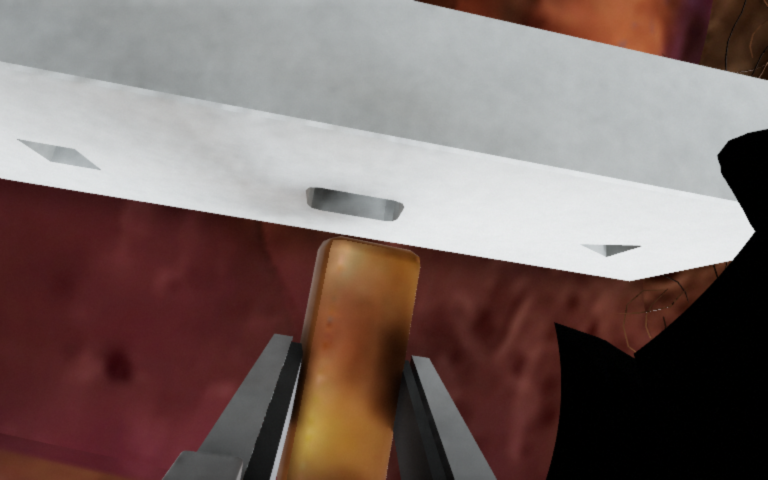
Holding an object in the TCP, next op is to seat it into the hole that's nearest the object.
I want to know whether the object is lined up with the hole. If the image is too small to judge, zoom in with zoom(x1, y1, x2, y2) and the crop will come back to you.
zoom(150, 70, 560, 480)
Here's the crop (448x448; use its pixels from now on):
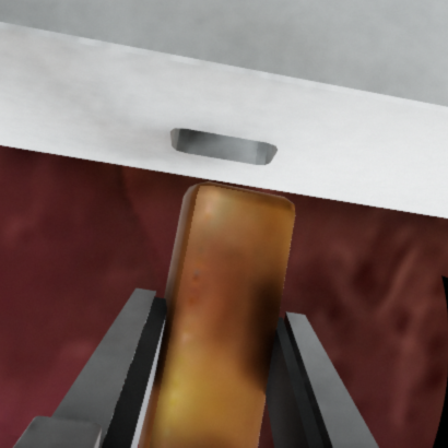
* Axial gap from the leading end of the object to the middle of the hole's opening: 10.6 mm
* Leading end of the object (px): (241, 190)

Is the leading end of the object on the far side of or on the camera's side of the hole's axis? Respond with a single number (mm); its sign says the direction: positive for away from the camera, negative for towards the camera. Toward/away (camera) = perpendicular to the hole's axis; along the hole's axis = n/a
-6.2

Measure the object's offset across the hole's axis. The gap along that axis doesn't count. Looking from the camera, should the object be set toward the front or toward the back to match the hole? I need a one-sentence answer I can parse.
It should be set toward the back.
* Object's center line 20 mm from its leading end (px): (224, 288)

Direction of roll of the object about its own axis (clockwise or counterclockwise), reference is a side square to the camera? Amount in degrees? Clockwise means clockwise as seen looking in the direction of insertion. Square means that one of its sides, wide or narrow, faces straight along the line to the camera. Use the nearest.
Clockwise, 15 deg
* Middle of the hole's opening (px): (223, 148)
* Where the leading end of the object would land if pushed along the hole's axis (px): (248, 142)

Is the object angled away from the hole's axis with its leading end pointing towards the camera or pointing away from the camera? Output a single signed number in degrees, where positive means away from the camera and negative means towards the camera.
-8
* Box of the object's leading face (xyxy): [187, 177, 299, 201]
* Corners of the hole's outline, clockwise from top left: (169, 125), (281, 145), (267, 166), (172, 150)

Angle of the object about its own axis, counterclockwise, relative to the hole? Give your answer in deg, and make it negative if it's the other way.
-11
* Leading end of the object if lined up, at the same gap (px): (215, 193)

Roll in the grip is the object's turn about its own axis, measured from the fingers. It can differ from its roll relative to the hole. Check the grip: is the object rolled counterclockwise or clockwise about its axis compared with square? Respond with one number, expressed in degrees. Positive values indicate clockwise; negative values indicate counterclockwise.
10
